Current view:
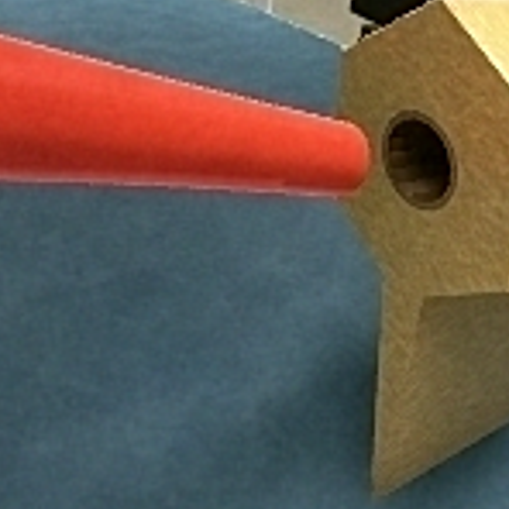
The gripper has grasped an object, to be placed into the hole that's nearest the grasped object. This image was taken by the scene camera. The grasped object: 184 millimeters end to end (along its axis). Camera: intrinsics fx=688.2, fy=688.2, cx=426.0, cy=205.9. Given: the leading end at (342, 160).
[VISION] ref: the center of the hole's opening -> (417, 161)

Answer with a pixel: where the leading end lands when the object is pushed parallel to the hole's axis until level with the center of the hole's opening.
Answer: (421, 147)
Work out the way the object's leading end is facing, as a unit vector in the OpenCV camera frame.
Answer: [0.62, 0.06, 0.78]
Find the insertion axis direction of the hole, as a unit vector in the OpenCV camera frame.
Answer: [0.72, -0.17, 0.67]
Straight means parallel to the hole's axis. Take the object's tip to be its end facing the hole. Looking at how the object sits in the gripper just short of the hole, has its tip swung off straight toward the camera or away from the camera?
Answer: Its tip has swung 9.8° away from the camera.
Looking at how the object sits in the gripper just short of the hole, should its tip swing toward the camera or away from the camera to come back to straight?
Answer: Its tip should swing 9.8° toward the camera.
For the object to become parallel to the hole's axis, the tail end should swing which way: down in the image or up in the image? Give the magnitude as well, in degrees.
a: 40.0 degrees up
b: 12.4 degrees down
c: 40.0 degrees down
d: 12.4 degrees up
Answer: b
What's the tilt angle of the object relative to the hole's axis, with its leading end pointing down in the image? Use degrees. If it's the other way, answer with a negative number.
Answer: 12.4
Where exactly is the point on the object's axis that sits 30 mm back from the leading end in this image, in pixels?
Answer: (53, 115)
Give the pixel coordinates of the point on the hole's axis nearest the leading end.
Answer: (339, 174)
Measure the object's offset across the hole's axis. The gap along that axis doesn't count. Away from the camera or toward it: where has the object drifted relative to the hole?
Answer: Toward it
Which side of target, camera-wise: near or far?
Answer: Near.
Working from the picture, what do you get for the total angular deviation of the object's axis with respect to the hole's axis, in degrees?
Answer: 15.7 degrees
